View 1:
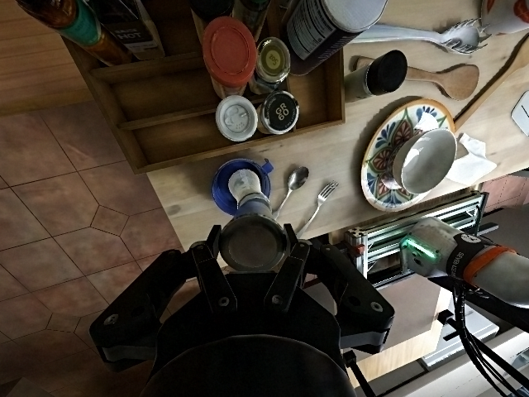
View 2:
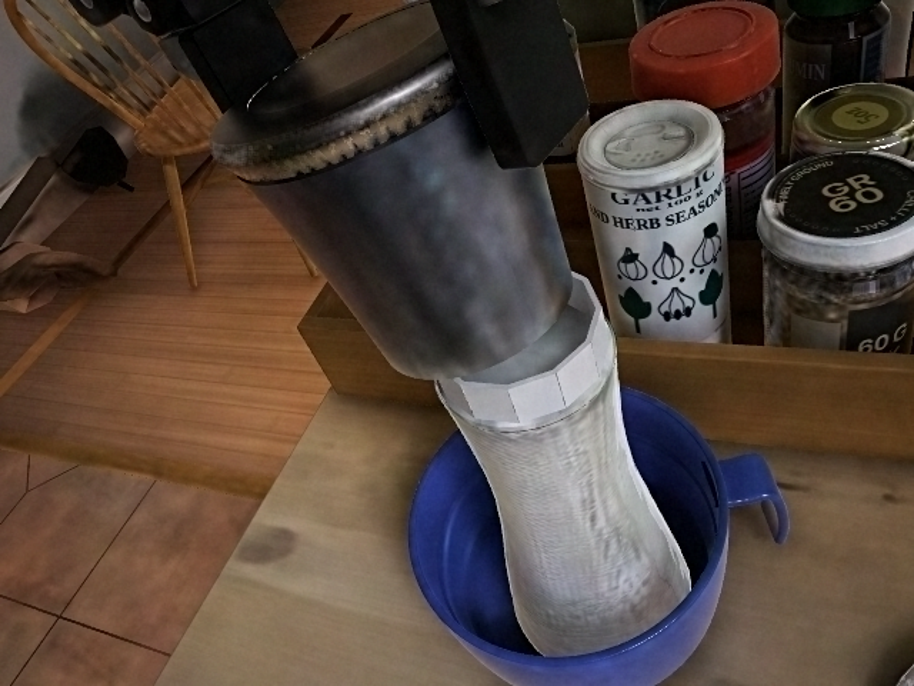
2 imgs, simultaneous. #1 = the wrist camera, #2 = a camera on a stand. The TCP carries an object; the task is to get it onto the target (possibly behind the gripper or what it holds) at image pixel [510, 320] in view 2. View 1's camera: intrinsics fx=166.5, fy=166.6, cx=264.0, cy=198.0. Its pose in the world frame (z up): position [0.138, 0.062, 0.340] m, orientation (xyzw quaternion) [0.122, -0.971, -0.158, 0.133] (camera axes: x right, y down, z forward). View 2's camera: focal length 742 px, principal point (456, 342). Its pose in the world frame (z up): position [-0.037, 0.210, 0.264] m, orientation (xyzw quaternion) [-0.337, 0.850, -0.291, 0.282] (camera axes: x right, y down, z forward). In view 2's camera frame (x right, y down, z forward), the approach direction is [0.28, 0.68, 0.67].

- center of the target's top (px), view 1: (256, 212)
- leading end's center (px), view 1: (253, 218)
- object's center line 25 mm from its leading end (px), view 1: (253, 227)
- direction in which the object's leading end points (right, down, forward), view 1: [-0.05, -0.30, 0.95]
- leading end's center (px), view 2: (475, 309)
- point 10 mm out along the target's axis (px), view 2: (500, 290)
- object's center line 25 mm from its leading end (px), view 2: (432, 221)
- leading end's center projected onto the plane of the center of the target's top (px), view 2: (484, 332)
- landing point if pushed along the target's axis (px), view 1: (252, 216)

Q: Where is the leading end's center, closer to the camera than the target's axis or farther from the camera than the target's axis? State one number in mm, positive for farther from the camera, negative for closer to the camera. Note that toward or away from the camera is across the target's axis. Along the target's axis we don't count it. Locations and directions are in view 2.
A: -1

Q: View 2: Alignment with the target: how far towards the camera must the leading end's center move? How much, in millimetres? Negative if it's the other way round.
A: -1

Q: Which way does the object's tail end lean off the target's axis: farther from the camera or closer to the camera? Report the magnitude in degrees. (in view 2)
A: 8.9 degrees farther

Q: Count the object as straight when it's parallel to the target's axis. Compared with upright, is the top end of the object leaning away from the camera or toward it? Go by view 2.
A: away

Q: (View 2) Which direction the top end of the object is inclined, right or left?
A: It is inclined to the left.

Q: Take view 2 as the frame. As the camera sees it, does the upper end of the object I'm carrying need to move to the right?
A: Yes
